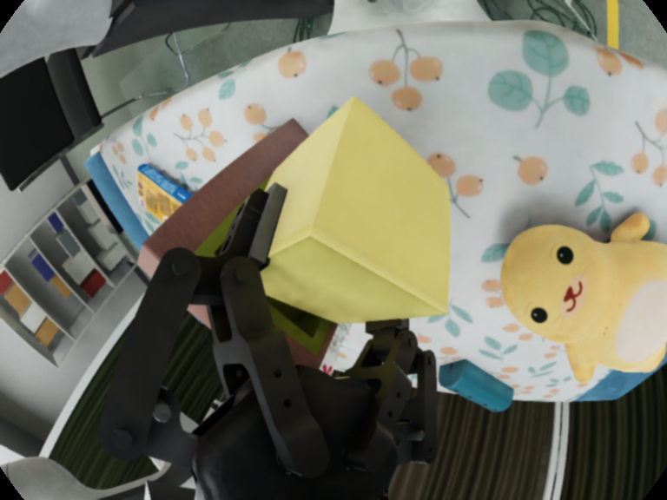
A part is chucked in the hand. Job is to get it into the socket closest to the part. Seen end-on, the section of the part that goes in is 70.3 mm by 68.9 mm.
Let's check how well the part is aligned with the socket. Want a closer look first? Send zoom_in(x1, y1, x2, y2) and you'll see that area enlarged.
zoom_in(110, 80, 510, 480)
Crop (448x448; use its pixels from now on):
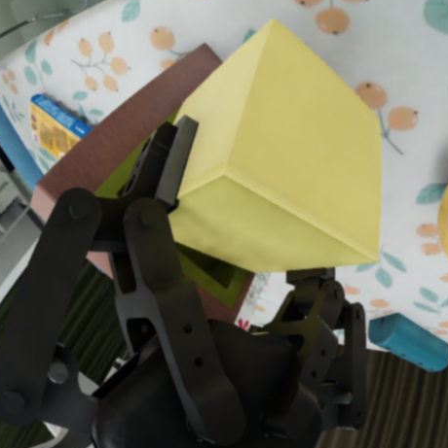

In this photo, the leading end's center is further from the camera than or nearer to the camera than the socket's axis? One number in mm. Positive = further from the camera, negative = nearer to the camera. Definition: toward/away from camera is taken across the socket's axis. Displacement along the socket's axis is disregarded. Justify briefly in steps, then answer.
Leading end at (217, 187), socket at (207, 194)
Gap along the axis ≈ 14.2 mm
Pushed straight in, it lands at (201, 194)
Its miss has a component of 5.6 px nearer to the camera
Scale that way ≈ 1.42 px/mm
Offset = 5.6 / 1.42 = 3.9 mm
Answer: -3.9

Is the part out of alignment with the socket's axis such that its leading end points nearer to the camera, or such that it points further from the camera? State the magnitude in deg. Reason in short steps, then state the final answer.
If it were straight, the part would be seen about 42° from end-on
It's seen about 36° from end-on
Its tail end leans 42 - 36 = 6° nearer to the camera, so its leading end points further from the camera
Answer: Further, 6 degrees

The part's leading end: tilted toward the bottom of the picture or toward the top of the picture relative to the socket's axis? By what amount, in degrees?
Up, 1 degree

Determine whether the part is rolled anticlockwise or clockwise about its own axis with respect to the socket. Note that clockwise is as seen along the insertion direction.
Anticlockwise
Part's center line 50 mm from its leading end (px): (287, 155)
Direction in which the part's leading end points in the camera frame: [-0.62, 0.24, 0.75]
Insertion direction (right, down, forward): [-0.68, 0.28, 0.68]
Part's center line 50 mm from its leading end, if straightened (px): (294, 150)
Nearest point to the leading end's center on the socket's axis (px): (223, 186)
